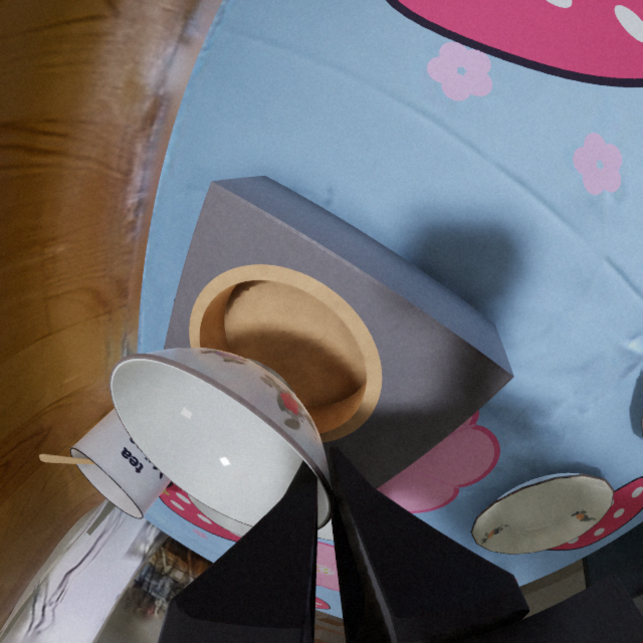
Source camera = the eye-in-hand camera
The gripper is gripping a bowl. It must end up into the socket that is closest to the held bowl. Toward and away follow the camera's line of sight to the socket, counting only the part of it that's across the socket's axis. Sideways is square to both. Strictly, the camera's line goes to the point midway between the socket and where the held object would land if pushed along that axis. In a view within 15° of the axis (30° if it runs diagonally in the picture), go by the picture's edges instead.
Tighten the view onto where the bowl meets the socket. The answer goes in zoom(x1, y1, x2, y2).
zoom(80, 160, 440, 520)
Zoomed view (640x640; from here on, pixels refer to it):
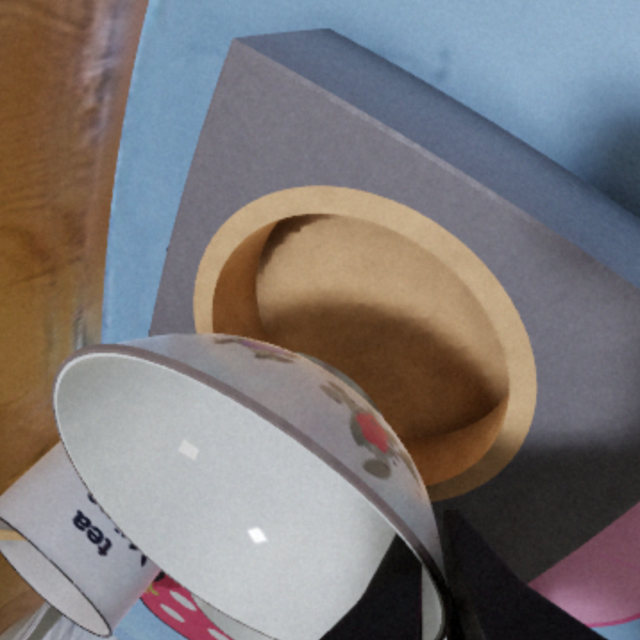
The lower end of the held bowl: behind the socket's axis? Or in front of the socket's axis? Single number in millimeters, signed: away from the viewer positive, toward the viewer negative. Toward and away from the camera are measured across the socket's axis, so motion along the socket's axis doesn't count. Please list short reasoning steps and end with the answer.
Leading end at x=311, y=420, socket at x=346, y=369
Gap along the axis ≈ 13.7 mm
Pushed straight in, it lands at x=335, y=387
Its miss has a component of 20.9 px away from the viewer
Scale that way ≈ 2.93 px/mm
Offset = 20.9 / 2.93 = 7.1 mm
Answer: 7.1
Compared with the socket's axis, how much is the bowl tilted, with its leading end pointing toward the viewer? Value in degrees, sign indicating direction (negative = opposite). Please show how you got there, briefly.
If it were straight, the bowl would be seen about 49° from end-on
It's seen about 53° from end-on
Its back end leans 53 - 49 = 4° away from the viewer, so its leading end points toward the viewer
Answer: 4
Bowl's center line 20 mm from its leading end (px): x=267, y=481
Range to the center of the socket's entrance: 13.9 cm
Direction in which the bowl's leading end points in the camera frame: [0.32, -0.48, 0.81]
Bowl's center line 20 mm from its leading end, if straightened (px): x=268, y=478
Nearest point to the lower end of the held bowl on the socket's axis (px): x=321, y=402
